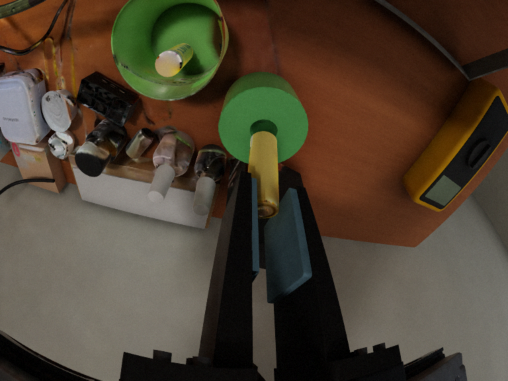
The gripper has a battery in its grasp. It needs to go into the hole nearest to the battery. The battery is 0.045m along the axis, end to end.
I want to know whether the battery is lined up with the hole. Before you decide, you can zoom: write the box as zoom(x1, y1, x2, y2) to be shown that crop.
zoom(200, 80, 340, 220)
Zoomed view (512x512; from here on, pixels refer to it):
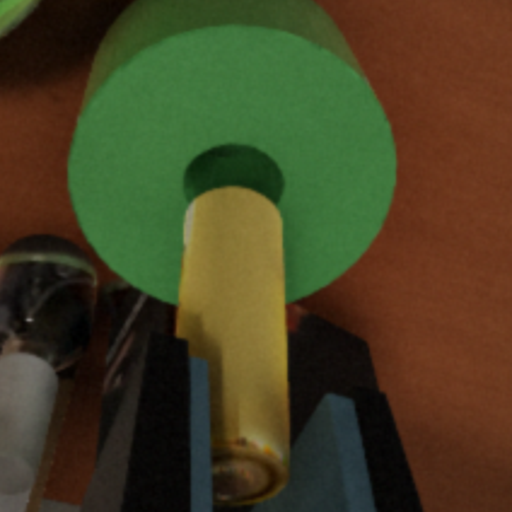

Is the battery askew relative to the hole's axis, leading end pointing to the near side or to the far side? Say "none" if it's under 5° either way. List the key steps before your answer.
If it were straight, the battery would be seen about 31° from end-on
It's seen about 41° from end-on
Its back end leans 41 - 31 = 10° to the far side, so its leading end points to the near side
Answer: Near side

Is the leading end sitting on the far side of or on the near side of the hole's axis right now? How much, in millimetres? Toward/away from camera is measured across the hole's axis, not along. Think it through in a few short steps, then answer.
Leading end at (233, 218), hole at (233, 184)
Gap along the axis ≈ 17.6 mm
Pushed straight in, it lands at (228, 164)
Its miss has a component of 20.3 px to the near side
Scale that way ≈ 5.22 px/mm
Offset = 20.3 / 5.22 = 3.9 mm
Answer: Near side, 3.9 mm

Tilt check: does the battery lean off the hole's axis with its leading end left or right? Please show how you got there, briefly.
Leading end at (233, 218)
30 mm back along its center line: (229, 377)
If it were straight, that would be at (246, 347)
The difference has a component of 19.9 px left
At about 8.22 px/mm, that's 19.9 / 8.22 = 2.4 mm
Its back end leans asin(2.4 / 30) = 5° that way, so its leading end points right
Answer: Right
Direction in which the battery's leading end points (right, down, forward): [0.05, -0.81, 0.59]
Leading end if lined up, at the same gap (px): (239, 239)
